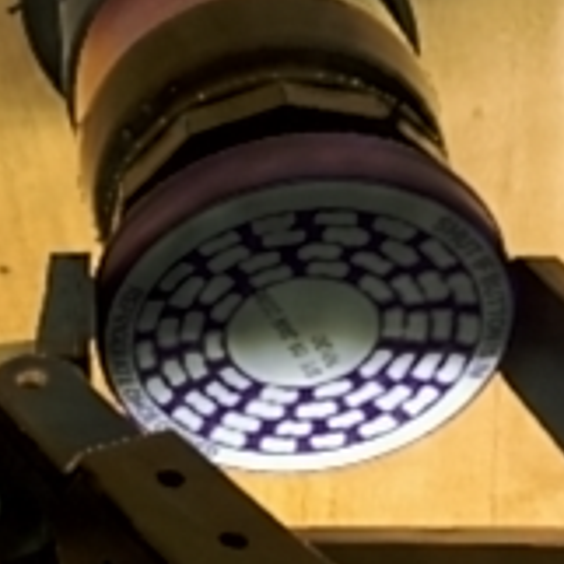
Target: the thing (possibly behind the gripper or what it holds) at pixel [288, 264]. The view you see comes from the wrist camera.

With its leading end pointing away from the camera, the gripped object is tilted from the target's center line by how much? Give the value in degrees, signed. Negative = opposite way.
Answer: -5
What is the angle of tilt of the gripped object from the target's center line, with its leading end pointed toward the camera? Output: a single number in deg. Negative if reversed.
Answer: 5
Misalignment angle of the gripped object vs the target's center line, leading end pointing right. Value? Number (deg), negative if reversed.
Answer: 1
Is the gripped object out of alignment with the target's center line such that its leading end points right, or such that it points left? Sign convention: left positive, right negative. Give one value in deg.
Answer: -1
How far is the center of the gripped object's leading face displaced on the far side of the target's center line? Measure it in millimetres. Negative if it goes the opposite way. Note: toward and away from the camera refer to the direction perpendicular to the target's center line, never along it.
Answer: 3
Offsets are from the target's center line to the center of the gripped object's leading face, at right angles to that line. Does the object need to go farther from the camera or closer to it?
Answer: Closer to the camera, by 3 mm.
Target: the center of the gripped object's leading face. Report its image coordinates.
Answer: [294, 302]
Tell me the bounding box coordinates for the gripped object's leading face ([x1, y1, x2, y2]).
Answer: [89, 130, 506, 438]
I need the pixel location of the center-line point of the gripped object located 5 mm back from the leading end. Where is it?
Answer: [299, 323]
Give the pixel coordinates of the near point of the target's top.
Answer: [244, 111]
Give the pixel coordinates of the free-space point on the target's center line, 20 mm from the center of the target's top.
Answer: [310, 343]
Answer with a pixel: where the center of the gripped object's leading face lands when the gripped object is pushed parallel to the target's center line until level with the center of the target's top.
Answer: [288, 281]
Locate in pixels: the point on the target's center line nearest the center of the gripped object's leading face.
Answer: [294, 285]
